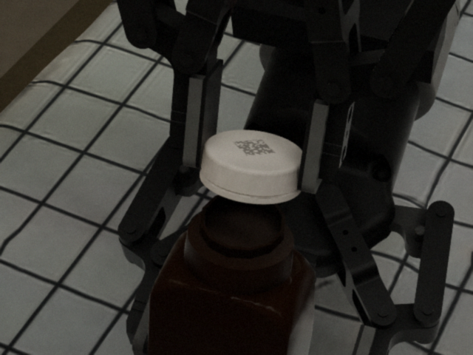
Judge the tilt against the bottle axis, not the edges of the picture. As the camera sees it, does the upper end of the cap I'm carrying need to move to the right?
No
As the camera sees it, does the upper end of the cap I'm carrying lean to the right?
Yes
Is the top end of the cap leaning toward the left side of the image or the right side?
Right side
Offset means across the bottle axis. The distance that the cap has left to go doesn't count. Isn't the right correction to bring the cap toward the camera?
Yes
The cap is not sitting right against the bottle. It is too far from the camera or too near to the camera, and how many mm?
Too far from the camera, by 2.1 mm.
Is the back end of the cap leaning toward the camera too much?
No
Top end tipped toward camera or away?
away
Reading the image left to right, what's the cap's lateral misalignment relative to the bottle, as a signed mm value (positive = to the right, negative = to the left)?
+2.0 mm
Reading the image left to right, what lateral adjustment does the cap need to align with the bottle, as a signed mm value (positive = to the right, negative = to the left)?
-2.0 mm
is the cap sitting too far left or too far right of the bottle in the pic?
too far right
